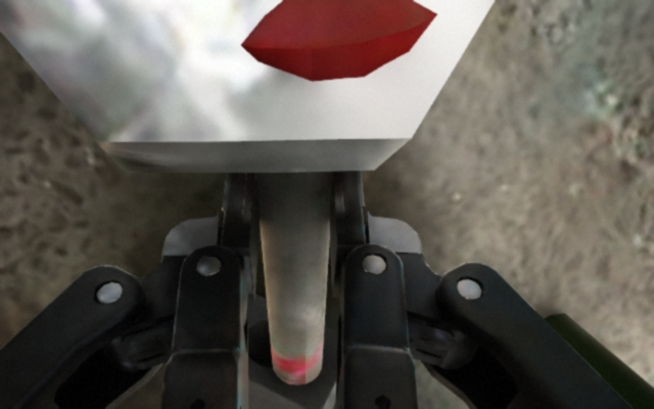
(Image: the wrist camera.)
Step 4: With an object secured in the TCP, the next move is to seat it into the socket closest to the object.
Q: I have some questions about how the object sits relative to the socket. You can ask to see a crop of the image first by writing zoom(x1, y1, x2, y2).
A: zoom(190, 189, 410, 409)
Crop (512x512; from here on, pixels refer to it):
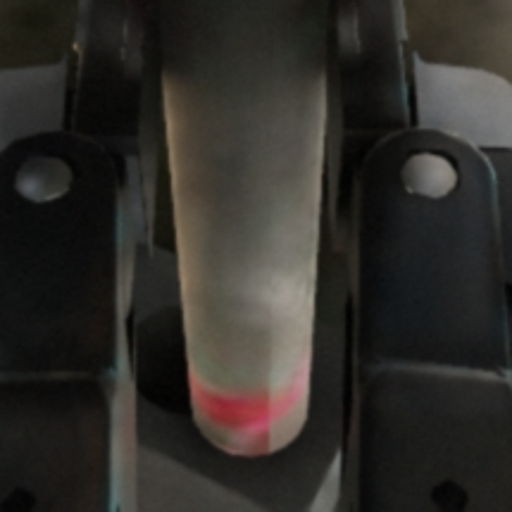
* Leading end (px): (249,404)
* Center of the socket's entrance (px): (190,358)
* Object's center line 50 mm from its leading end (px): (242,210)
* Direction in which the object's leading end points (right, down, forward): [-0.02, 0.74, 0.68]
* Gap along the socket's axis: 1 mm
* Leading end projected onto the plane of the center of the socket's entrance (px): (249,407)
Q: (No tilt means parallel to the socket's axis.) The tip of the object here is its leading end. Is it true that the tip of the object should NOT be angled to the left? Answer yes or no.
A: no
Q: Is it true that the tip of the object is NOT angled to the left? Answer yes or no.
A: yes
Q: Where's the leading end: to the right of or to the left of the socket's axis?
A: Right
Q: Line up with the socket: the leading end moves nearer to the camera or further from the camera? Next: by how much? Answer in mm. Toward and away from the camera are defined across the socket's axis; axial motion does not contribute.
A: Further, 8 mm
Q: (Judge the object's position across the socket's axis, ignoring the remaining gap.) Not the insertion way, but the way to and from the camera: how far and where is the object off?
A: 8 mm too close to the camera
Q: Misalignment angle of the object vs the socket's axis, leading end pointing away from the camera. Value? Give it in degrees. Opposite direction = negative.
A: 2
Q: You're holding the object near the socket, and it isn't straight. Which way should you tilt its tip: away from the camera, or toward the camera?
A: toward
